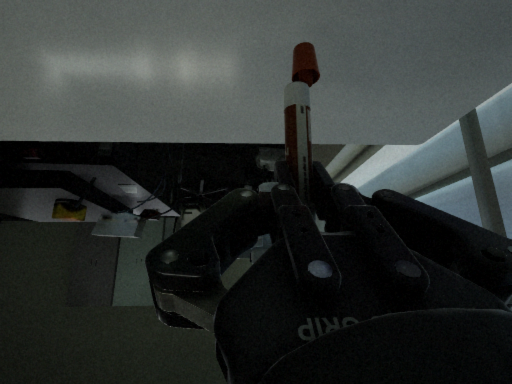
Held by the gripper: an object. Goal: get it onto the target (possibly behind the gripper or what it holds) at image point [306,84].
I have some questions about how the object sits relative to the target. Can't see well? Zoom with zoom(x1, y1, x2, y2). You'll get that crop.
zoom(250, 60, 350, 160)
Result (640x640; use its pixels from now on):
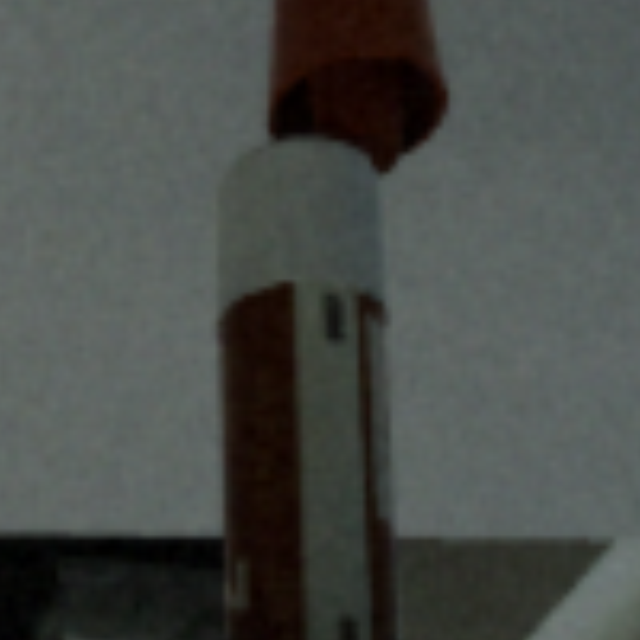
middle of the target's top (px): (359, 159)
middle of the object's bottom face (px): (296, 188)
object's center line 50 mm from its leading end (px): (311, 627)
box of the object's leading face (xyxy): [211, 132, 381, 239]
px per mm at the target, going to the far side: 6.1
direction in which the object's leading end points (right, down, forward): [0.01, -0.96, 0.26]
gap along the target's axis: 2 mm
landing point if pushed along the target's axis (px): (295, 169)
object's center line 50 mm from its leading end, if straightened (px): (321, 627)
